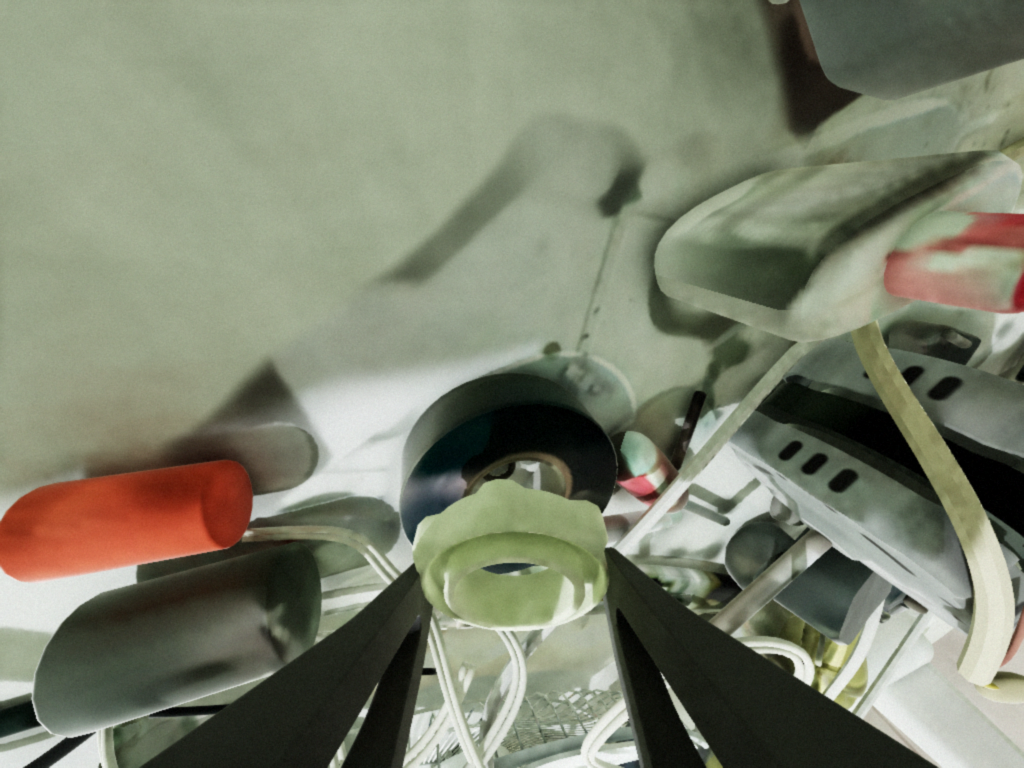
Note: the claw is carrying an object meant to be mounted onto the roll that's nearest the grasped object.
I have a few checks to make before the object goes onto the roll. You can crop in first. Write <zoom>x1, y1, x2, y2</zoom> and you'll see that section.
<zoom>220, 150, 740, 670</zoom>
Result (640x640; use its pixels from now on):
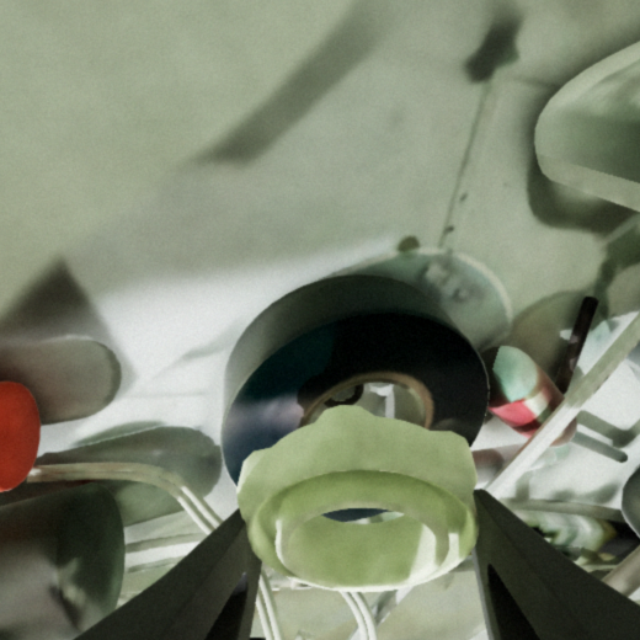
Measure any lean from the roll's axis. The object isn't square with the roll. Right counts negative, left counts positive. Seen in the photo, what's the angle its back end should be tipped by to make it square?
-15°
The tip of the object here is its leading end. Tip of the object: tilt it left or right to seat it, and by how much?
Left by 15°
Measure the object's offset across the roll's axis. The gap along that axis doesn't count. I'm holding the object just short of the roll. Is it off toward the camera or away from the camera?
It's off toward the camera.
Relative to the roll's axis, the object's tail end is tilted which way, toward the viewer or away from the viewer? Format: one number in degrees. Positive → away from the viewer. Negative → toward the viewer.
2
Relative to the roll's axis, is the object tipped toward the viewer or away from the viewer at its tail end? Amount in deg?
2° away
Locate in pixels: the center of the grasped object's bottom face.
[362, 486]
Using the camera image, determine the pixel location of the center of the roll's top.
[364, 431]
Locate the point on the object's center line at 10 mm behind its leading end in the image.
[362, 530]
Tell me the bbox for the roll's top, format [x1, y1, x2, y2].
[220, 311, 490, 524]
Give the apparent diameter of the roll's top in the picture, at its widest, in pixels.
281
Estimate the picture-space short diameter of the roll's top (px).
200
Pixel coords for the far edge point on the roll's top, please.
[390, 512]
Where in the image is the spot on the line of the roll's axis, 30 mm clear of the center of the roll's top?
[399, 531]
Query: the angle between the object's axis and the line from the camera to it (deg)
57
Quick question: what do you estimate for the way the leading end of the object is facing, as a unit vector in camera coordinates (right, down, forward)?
[0.00, -0.53, 0.85]
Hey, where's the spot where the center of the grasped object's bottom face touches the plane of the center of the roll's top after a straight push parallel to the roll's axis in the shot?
[343, 424]
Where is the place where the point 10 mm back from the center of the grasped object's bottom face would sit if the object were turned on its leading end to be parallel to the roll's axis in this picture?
[374, 526]
